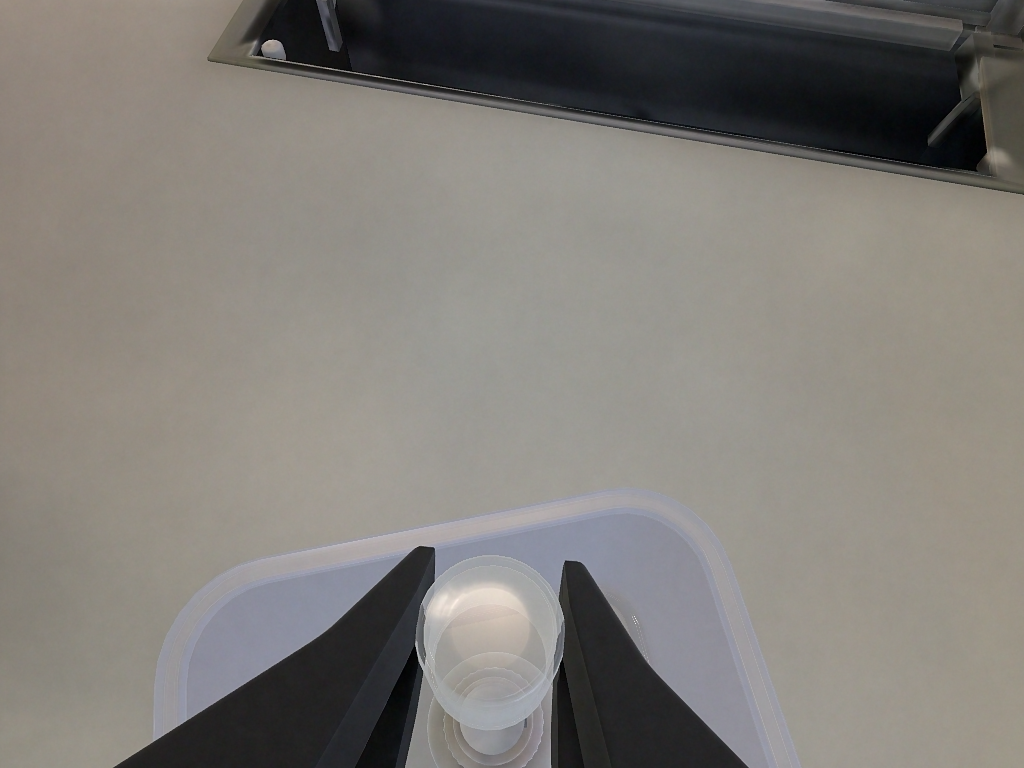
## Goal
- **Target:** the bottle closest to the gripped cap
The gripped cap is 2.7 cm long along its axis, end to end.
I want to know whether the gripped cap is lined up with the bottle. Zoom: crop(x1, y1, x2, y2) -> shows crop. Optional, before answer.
crop(390, 530, 620, 760)
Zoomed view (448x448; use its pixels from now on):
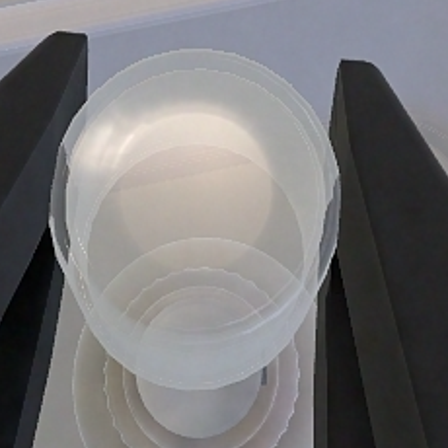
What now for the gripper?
Swing the gripped cap's top 4 degrees down in the image, pivoting on its lower end. Move the gripped cap 7.9 mm down in the image. Then push it straight on.
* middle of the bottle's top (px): (198, 365)
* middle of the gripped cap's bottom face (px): (195, 256)
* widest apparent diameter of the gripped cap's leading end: 258 px
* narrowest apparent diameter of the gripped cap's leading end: 242 px
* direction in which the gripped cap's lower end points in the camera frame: [-0.03, 0.52, 0.85]
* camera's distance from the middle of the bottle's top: 16.0 cm
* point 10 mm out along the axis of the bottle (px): (197, 362)
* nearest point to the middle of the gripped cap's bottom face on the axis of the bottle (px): (193, 353)
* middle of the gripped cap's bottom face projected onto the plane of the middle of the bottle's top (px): (200, 285)
